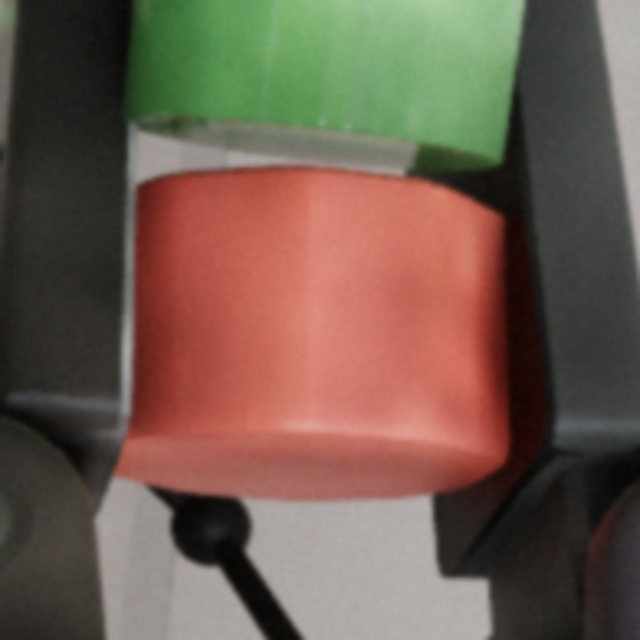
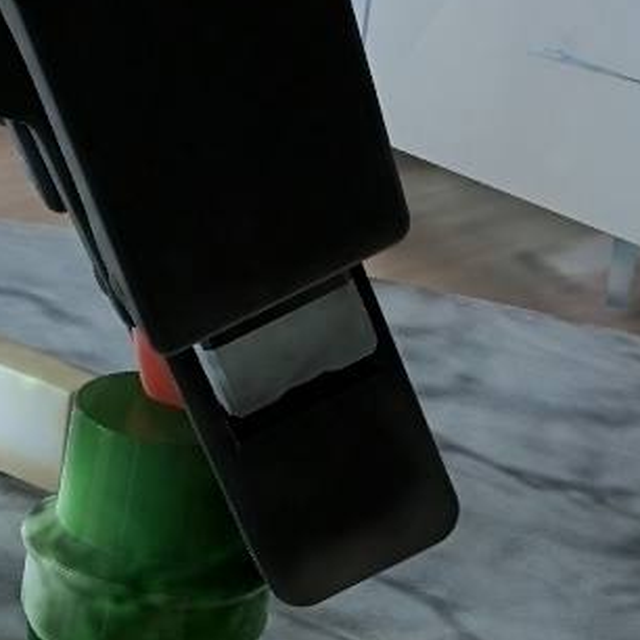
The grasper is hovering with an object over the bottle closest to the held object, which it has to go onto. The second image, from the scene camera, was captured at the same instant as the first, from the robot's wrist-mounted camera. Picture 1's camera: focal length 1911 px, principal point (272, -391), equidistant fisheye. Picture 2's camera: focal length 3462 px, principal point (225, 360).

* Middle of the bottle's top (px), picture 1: (312, 147)
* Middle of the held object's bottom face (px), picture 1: (298, 227)
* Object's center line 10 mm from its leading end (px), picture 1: (293, 396)
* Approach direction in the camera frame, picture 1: [0.12, -0.93, 0.36]
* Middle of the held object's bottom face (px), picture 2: (249, 367)
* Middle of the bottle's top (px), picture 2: (170, 406)
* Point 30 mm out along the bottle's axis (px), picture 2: (201, 137)
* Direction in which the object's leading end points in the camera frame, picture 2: [0.14, 0.91, 0.39]
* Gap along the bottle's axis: 4 mm
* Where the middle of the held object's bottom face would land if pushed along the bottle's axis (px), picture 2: (245, 401)
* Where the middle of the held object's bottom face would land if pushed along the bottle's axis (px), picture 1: (306, 160)

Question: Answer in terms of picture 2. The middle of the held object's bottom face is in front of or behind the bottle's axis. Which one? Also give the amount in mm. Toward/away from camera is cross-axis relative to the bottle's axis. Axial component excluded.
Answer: 4 mm behind

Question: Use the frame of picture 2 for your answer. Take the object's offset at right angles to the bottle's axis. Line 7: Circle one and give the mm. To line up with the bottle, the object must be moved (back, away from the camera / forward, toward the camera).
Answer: Forward, toward the camera, 4 mm

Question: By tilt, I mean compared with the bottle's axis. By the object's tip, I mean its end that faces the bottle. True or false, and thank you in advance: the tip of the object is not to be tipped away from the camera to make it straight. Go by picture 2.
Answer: True

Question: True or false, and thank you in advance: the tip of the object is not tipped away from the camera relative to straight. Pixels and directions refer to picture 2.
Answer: False

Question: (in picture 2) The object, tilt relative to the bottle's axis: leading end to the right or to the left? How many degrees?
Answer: 15 degrees right

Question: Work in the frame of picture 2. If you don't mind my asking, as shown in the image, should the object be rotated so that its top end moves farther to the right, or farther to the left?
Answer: Its top end should move 15° farther to the right.

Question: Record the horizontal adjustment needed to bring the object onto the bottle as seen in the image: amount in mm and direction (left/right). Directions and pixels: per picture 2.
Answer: 8 mm left

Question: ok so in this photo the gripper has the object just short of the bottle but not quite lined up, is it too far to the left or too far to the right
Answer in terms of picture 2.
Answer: too far to the right
